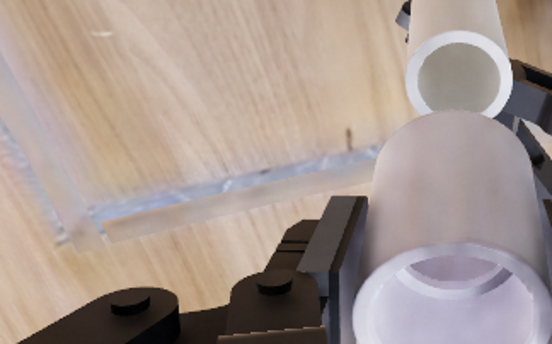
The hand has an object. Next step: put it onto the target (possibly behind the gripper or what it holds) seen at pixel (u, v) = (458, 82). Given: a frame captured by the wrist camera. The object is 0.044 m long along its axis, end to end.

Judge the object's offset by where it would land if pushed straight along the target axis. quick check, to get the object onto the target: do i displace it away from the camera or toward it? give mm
toward the camera, 8 mm

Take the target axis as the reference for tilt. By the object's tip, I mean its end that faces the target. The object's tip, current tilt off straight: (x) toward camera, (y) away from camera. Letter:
x

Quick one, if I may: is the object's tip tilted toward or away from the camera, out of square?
Toward

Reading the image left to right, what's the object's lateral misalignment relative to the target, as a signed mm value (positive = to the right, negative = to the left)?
-2 mm

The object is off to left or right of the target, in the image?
Left

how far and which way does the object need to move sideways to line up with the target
2 mm right
